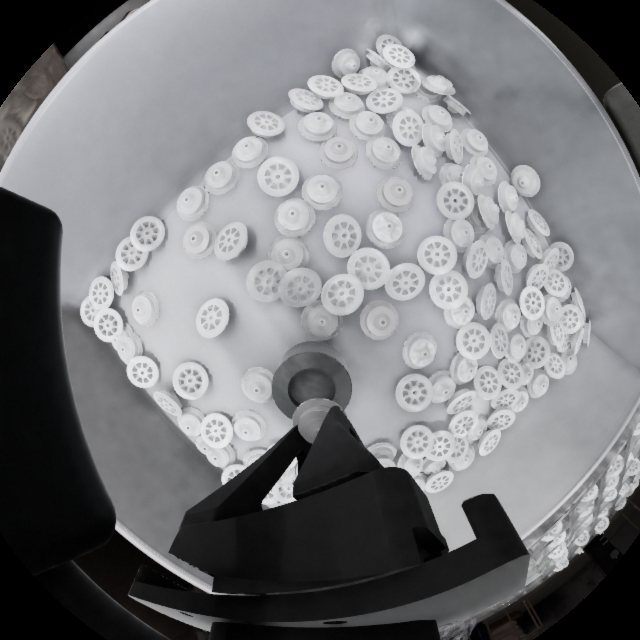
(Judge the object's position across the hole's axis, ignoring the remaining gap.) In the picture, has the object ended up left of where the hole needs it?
No
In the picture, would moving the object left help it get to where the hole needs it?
Yes
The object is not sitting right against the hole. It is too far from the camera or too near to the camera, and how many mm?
Too far from the camera, by 4.0 mm.
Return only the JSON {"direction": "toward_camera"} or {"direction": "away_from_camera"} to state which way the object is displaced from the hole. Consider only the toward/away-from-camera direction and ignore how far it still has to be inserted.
{"direction": "away_from_camera"}
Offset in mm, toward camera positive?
-4.0 mm
